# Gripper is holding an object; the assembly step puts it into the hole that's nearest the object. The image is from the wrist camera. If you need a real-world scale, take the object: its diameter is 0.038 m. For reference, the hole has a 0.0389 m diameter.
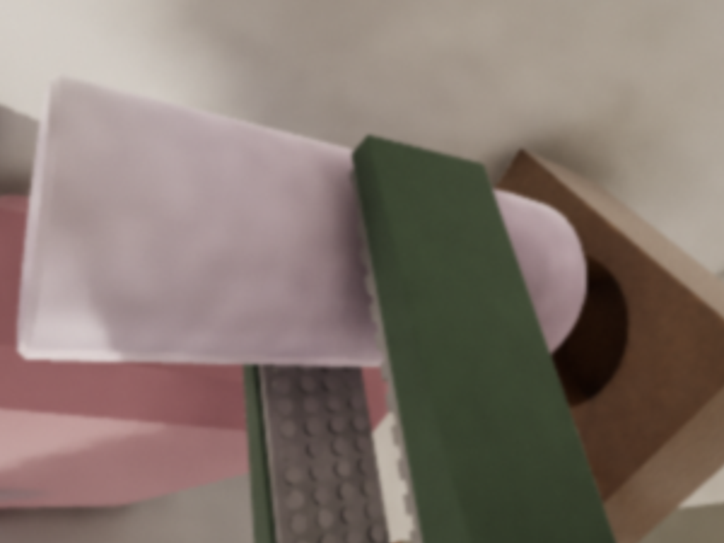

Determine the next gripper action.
Swing the object's back end 5° up in the image, pivoting on its leading end. Shift the object 9 mm down in the image and 3 mm farther from the camera. Then push it straight in.
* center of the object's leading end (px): (526,284)
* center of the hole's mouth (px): (555,328)
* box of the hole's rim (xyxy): [496, 251, 628, 408]
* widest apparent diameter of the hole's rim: 158 px
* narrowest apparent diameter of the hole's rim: 130 px
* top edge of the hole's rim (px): (574,251)
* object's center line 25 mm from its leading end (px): (439,272)
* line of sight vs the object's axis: 43°
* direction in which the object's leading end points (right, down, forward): [0.83, 0.09, 0.55]
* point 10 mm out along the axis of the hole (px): (528,323)
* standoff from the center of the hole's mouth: 18 mm
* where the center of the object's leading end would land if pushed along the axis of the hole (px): (574,297)
